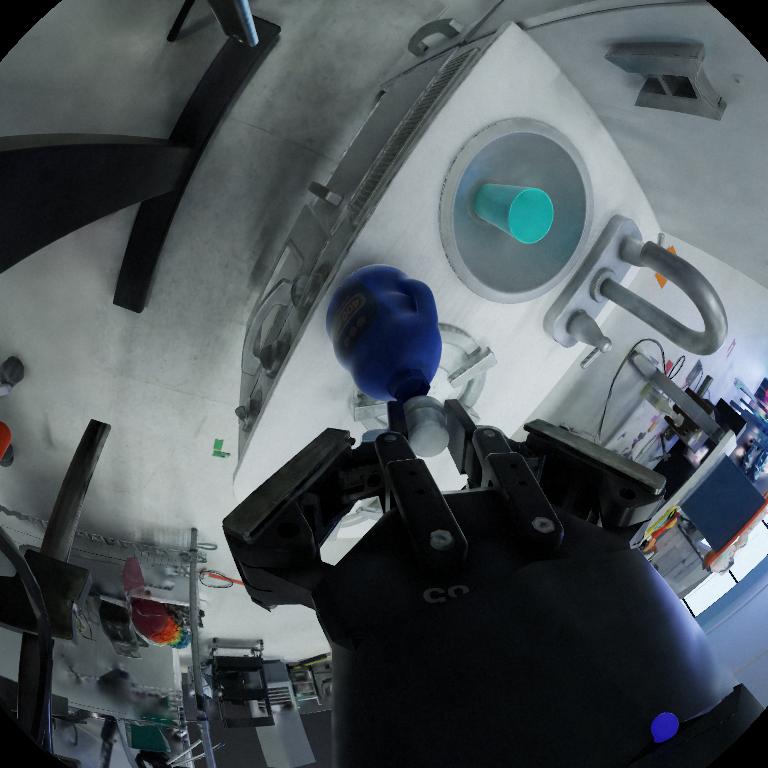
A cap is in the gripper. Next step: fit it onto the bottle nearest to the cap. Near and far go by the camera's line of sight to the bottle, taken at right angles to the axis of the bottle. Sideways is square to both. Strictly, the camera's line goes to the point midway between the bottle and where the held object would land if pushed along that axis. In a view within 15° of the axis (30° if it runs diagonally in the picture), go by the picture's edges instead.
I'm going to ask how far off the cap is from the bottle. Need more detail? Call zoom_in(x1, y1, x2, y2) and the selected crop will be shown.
zoom_in(350, 330, 490, 470)
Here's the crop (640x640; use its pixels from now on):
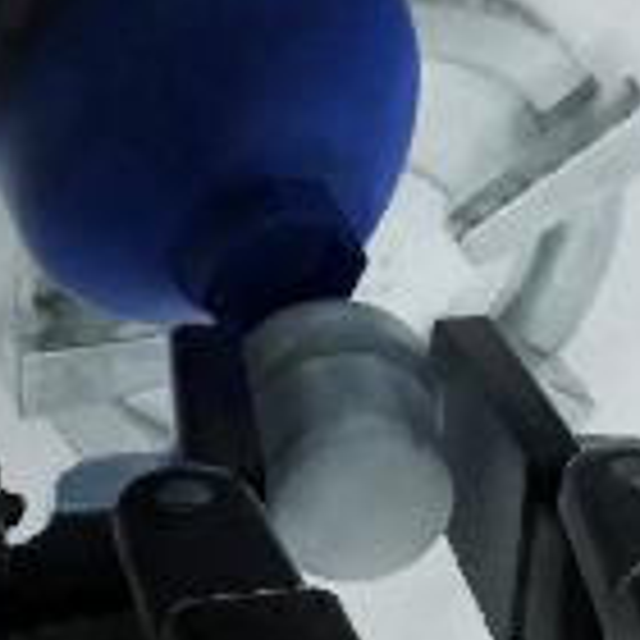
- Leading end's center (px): [326, 394]
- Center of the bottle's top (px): [286, 281]
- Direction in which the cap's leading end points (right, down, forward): [-0.06, -0.40, 0.91]
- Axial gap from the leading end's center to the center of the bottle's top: 0.0071 m
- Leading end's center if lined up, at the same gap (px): [309, 321]
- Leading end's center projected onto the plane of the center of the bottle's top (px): [304, 354]

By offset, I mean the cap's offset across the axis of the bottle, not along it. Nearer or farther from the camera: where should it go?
nearer

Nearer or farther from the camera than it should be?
farther

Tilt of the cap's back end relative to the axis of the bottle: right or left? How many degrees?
Left, 5 deg

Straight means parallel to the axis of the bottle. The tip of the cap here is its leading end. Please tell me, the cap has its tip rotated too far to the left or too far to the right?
Too far to the right.

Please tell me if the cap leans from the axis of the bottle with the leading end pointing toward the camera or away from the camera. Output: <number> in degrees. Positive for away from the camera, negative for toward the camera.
18
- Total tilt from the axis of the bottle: 19 deg
